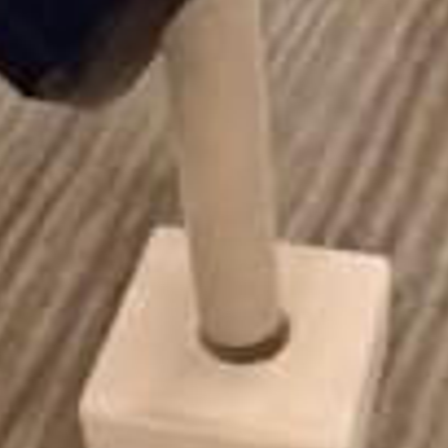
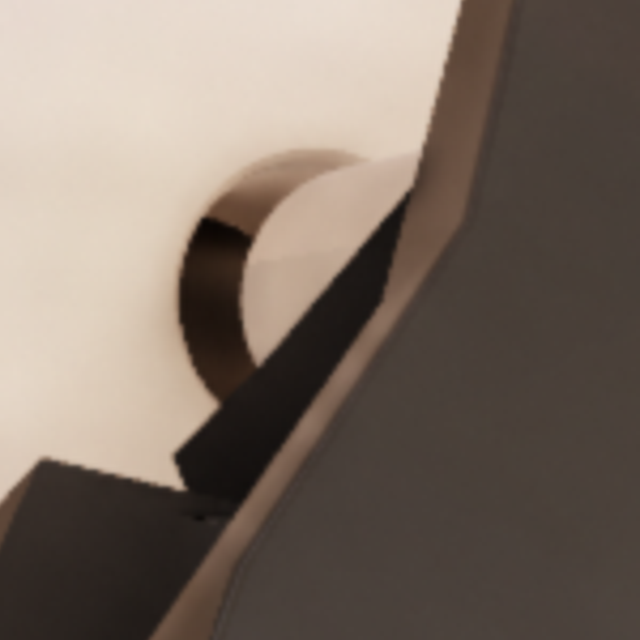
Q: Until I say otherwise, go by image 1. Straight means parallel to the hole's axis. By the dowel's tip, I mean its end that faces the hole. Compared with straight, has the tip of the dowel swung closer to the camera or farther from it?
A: closer
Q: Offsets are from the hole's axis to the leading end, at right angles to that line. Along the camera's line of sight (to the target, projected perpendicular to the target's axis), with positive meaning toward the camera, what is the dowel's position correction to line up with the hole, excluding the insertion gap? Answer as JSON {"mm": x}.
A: {"mm": -0.7}
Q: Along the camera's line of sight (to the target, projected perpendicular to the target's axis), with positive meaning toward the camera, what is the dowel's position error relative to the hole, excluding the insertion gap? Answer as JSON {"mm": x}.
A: {"mm": 0.7}
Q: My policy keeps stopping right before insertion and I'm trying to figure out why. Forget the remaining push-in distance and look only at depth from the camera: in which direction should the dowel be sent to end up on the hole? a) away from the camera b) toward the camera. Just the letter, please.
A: a
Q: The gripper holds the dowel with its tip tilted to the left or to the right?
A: The tip is tilted to the right.
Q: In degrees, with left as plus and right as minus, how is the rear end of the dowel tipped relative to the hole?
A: +2°
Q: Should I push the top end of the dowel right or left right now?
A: Right
